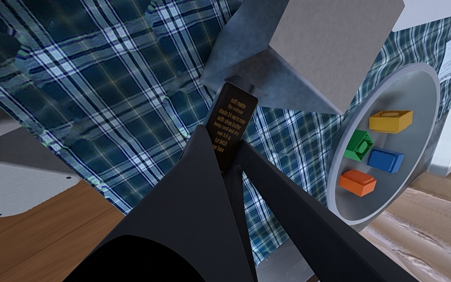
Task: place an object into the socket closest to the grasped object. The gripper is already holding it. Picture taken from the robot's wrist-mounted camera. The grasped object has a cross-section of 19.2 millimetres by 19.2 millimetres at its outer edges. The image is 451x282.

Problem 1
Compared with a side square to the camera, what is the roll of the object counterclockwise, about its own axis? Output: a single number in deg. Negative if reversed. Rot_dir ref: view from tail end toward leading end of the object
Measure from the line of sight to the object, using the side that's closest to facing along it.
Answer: -13
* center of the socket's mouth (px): x=244, y=87
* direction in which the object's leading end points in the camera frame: [0.42, -0.91, -0.09]
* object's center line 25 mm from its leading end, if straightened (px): x=218, y=135
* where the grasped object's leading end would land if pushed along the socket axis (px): x=241, y=85
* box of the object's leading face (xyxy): [219, 79, 261, 101]
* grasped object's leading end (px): x=238, y=92
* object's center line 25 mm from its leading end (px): x=219, y=135
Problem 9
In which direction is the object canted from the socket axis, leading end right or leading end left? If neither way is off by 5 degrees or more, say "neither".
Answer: neither
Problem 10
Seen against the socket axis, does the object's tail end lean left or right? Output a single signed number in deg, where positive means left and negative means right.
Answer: -1
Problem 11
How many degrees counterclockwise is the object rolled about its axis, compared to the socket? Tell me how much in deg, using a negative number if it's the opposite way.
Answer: 10
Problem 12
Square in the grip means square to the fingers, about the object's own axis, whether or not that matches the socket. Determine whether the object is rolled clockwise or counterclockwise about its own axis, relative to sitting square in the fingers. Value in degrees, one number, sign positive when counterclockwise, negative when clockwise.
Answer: 7
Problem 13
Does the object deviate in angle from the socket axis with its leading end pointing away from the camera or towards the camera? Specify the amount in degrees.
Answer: away, 1 degree
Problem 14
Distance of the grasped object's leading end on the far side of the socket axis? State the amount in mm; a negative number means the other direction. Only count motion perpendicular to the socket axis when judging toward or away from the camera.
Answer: -0.4
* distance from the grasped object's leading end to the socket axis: 2.0 mm
